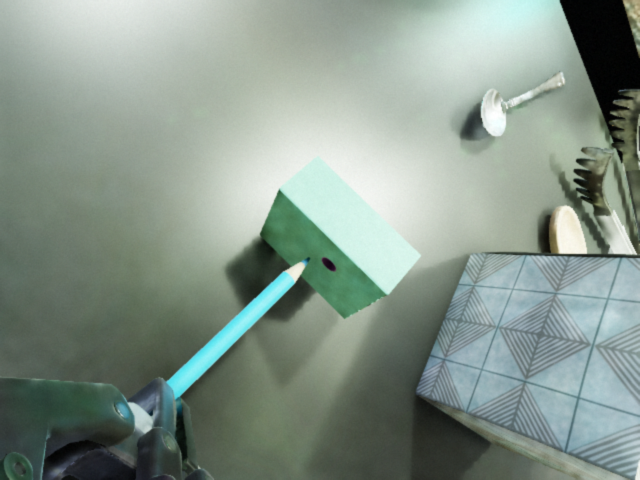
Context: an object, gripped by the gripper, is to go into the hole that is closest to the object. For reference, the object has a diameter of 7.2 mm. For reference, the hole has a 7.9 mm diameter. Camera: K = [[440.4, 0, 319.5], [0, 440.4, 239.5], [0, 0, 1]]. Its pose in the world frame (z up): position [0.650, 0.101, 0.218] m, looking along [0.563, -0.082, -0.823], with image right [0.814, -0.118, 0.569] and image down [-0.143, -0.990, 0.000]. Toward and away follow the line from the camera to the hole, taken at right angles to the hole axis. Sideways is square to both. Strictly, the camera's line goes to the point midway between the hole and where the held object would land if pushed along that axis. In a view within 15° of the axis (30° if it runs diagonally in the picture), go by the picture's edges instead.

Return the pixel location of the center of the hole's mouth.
x=328, y=264

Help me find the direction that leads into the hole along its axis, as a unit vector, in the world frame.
[0.86, 0.50, 0.00]

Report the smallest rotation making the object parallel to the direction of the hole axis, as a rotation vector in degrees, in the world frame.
[1, -2, 2]

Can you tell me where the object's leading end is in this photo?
x=309, y=257

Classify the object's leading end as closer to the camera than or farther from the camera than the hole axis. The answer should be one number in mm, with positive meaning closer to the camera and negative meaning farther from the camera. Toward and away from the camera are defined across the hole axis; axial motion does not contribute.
-1.8

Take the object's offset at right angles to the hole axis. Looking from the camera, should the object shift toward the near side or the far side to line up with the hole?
Near side

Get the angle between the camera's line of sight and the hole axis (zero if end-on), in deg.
65°

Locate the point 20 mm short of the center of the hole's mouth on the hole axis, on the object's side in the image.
x=299, y=294

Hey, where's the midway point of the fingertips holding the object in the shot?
x=149, y=410

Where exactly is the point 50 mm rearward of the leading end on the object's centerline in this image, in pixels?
x=229, y=335

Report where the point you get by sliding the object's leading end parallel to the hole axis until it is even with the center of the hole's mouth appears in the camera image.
x=314, y=252

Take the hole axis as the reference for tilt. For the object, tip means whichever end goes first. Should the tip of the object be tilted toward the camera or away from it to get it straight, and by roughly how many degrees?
Toward the camera, 3°

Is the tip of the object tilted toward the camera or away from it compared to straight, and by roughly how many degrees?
Away from the camera, 3°

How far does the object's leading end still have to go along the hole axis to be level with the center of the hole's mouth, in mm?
3.5 mm

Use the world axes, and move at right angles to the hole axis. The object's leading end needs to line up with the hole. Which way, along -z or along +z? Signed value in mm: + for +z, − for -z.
5.2
